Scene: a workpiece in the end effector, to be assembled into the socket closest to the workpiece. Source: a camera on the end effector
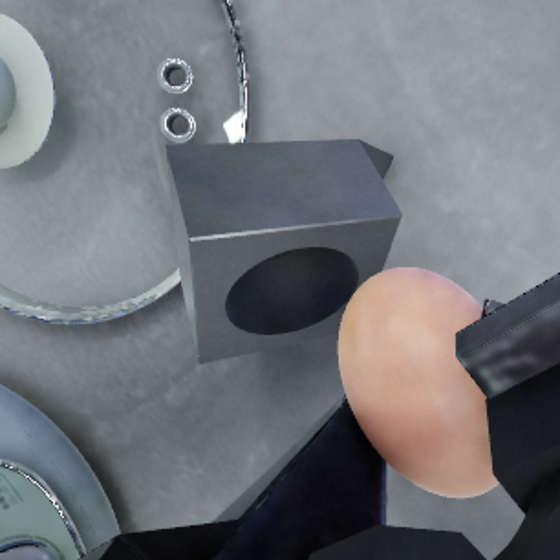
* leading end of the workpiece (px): (379, 277)
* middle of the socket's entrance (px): (295, 294)
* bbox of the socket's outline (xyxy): [224, 247, 358, 334]
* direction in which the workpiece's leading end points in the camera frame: [-0.43, -0.83, 0.35]
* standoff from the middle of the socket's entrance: 18.5 mm
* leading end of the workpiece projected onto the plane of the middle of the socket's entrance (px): (355, 230)
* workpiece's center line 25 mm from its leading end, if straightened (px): (416, 352)

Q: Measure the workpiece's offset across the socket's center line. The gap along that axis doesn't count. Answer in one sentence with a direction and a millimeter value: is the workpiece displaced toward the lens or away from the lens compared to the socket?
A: It is displaced 18.1 mm toward the lens.

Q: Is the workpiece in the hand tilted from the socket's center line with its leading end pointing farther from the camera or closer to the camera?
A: closer

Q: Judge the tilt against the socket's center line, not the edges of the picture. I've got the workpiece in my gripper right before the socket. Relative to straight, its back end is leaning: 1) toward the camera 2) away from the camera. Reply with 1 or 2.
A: 2

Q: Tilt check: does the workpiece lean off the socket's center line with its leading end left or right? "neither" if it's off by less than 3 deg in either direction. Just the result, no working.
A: neither
